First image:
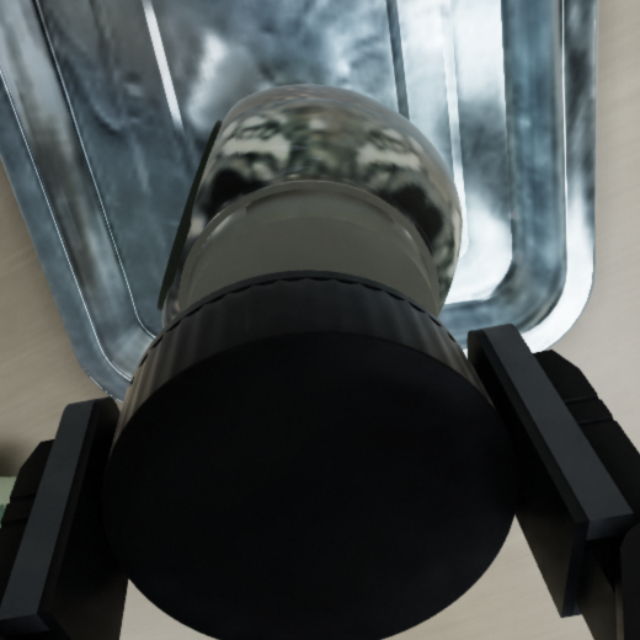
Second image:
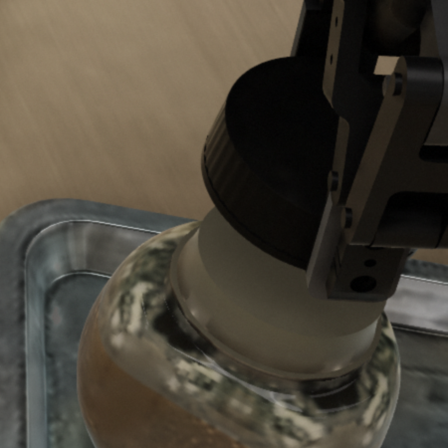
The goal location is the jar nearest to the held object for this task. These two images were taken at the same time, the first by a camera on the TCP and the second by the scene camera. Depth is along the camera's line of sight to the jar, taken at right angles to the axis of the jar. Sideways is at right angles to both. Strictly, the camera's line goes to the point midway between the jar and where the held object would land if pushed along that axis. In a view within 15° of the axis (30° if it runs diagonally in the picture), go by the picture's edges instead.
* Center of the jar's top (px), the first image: (310, 336)
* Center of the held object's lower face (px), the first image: (302, 429)
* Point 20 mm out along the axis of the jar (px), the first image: (313, 390)
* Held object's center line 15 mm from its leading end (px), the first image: (308, 491)
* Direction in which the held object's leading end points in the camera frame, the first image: [-0.04, -0.38, 0.92]
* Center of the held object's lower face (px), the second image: (313, 187)
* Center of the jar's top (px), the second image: (292, 262)
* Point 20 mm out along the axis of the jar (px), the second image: (319, 213)
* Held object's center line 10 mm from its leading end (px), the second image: (327, 162)
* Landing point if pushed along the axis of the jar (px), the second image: (279, 253)
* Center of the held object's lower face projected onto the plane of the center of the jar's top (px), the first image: (301, 352)
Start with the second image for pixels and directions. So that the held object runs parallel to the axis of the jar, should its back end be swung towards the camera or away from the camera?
Away
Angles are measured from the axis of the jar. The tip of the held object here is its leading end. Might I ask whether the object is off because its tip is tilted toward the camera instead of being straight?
No
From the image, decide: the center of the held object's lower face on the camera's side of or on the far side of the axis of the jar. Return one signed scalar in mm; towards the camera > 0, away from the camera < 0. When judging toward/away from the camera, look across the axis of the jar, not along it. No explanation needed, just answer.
-1.0
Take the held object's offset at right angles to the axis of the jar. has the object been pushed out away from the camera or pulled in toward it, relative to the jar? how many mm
pushed out away from the camera, 1.0 mm
